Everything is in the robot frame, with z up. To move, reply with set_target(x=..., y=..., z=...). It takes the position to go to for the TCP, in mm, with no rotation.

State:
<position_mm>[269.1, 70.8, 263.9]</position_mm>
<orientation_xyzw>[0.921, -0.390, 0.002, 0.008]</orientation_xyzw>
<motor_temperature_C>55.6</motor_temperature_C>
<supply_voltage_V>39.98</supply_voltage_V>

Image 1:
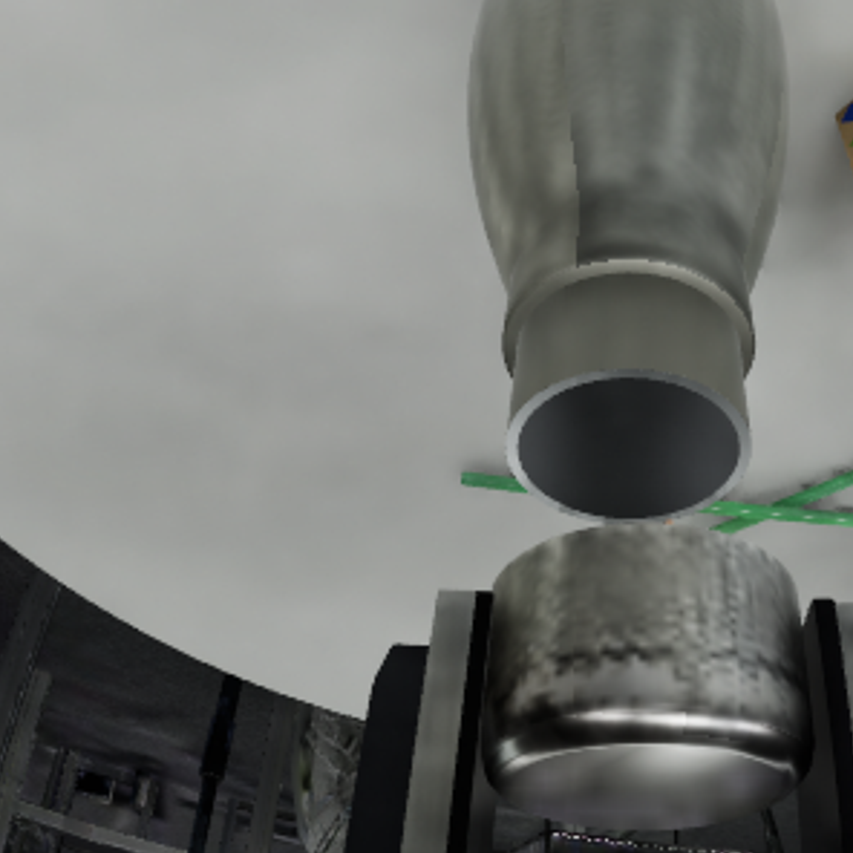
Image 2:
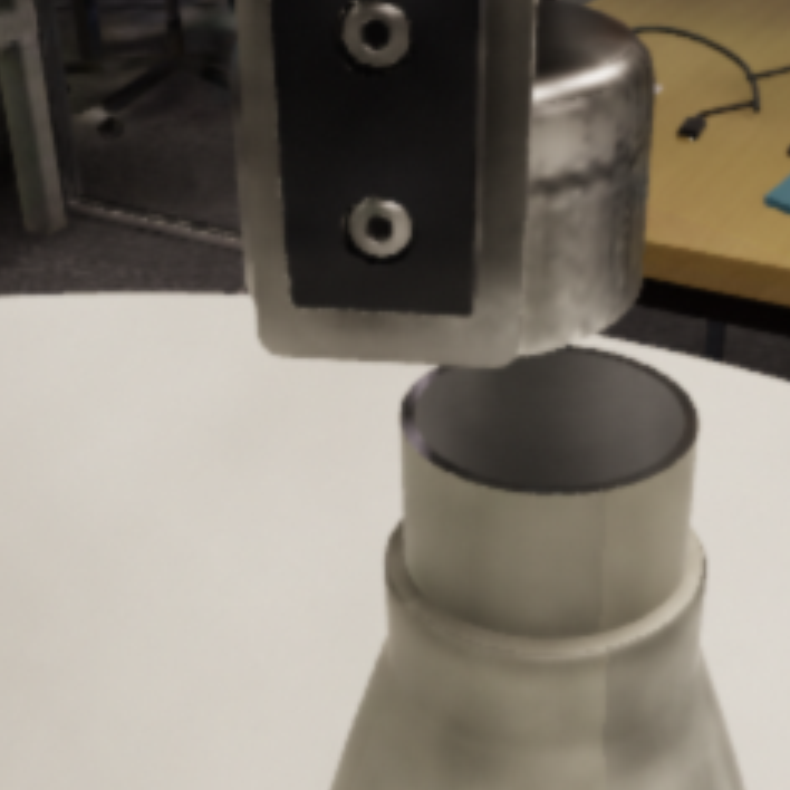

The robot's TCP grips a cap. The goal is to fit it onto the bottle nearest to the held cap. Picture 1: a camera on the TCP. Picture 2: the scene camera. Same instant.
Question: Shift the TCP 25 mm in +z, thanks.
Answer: set_target(x=269.1, y=70.8, z=288.9)

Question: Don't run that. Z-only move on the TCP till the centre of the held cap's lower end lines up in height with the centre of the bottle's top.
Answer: set_target(x=269.1, y=70.8, z=248.4)
